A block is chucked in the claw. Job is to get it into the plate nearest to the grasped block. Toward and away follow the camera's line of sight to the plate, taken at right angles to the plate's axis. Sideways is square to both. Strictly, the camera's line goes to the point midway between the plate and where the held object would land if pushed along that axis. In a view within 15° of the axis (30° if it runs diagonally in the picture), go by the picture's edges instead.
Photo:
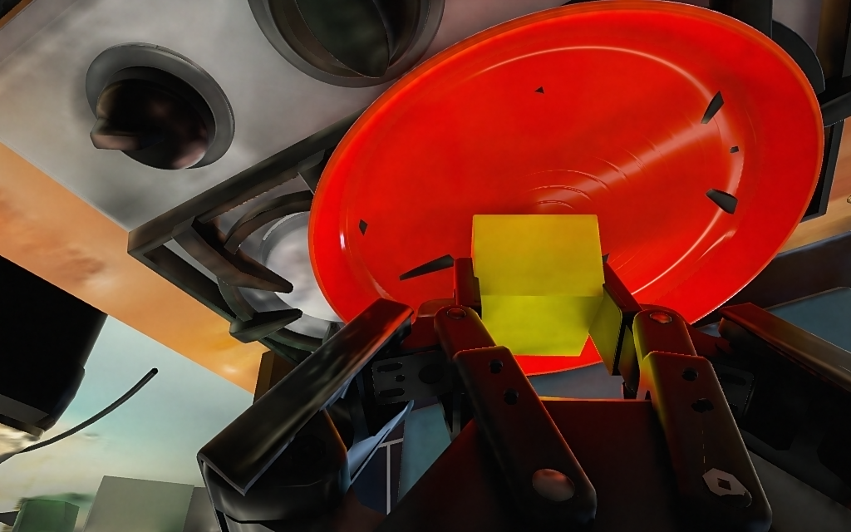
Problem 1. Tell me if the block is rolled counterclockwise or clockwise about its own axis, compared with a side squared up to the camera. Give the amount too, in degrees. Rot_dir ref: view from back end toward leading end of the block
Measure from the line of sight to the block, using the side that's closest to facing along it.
clockwise, 11 degrees
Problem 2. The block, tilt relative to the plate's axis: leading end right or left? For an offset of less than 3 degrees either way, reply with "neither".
right
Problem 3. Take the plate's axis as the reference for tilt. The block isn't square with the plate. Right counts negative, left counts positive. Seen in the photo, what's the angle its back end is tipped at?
6°
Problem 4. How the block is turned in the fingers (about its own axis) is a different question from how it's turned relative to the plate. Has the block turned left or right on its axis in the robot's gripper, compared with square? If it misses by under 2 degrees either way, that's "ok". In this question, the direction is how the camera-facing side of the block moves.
ok
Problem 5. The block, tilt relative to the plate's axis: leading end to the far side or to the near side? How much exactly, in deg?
near side, 1 degree
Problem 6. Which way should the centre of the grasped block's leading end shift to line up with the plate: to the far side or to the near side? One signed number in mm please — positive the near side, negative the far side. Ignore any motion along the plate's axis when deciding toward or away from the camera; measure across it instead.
-14
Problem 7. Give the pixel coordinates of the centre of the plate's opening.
[550, 259]
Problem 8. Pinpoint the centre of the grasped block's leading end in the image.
[527, 252]
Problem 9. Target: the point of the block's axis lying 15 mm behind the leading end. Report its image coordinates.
[531, 286]
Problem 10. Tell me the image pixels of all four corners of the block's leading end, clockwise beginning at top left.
[472, 214], [597, 214], [573, 285], [469, 284]
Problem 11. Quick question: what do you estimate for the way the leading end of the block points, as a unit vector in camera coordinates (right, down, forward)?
[0.04, -0.78, 0.62]
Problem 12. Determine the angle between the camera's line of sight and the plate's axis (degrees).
50 degrees
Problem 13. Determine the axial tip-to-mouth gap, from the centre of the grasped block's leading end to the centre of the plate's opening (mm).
6 mm
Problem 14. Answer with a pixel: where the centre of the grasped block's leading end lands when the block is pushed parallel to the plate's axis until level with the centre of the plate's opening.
[523, 240]
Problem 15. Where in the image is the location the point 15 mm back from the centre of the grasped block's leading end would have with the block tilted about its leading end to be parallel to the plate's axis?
[536, 284]
